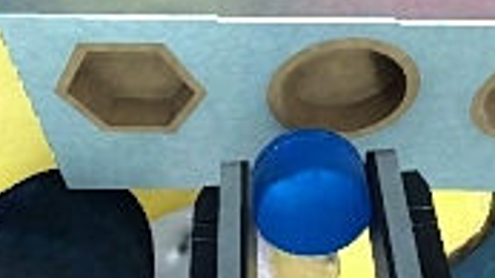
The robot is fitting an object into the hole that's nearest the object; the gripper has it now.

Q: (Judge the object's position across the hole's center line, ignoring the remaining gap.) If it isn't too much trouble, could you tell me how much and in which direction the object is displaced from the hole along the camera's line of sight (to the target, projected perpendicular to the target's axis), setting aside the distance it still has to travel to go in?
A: 7.1 mm away from the camera

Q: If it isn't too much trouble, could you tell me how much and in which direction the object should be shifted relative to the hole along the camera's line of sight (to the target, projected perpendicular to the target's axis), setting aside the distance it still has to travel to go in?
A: 7.1 mm toward the camera

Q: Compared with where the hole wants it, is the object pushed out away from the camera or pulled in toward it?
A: Pushed out

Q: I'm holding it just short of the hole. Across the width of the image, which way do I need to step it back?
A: To the right.

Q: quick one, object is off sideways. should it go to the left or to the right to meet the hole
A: to the right

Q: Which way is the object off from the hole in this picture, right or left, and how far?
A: Left, 11.2 mm

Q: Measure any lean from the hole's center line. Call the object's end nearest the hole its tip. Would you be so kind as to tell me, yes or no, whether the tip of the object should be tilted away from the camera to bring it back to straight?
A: No

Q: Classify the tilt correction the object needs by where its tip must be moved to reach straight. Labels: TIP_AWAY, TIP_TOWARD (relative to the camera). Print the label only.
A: TIP_TOWARD

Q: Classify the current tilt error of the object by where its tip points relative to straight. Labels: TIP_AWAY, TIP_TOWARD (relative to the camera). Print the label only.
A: TIP_AWAY
